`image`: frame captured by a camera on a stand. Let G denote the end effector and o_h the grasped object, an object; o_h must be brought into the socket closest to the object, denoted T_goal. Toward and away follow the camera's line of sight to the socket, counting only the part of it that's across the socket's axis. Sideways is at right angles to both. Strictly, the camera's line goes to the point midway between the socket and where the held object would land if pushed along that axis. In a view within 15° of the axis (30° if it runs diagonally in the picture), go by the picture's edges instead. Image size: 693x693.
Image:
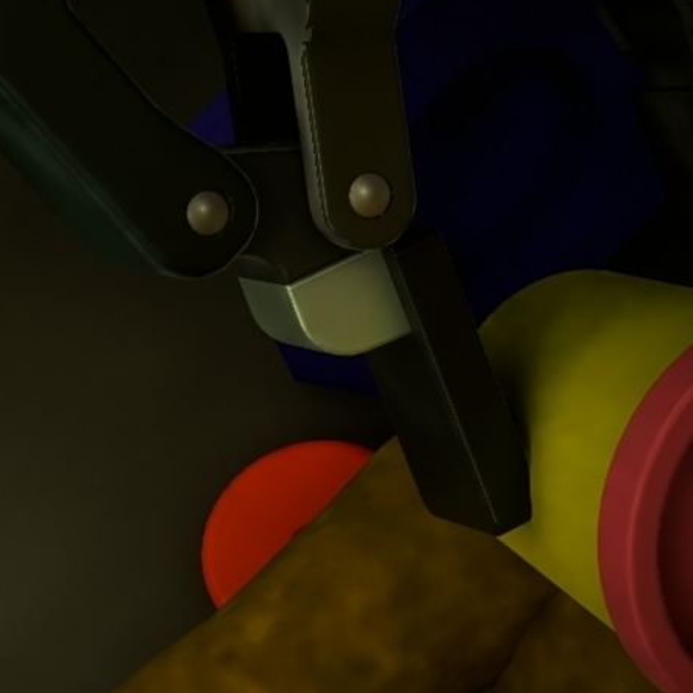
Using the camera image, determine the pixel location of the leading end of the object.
(573, 412)

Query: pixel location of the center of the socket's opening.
(501, 175)

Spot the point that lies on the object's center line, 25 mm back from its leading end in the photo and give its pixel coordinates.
(673, 457)

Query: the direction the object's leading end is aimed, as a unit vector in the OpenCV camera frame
[-0.38, -0.18, 0.91]

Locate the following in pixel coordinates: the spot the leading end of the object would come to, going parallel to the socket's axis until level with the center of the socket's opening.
(343, 217)

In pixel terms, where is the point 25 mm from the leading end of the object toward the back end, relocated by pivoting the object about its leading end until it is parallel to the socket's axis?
(691, 512)

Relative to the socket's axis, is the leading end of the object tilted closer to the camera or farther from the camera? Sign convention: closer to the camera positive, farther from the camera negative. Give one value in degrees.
-17

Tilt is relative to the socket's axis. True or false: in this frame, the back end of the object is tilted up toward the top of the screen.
True

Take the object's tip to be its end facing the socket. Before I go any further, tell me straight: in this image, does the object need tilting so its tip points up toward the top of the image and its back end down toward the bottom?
Yes

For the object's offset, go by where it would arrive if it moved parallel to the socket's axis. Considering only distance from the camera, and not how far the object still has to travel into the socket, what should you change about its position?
Move it farther from the camera

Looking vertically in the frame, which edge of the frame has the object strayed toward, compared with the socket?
The bottom edge

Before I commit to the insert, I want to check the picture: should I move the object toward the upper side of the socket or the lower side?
Move it toward the upper side in the picture.
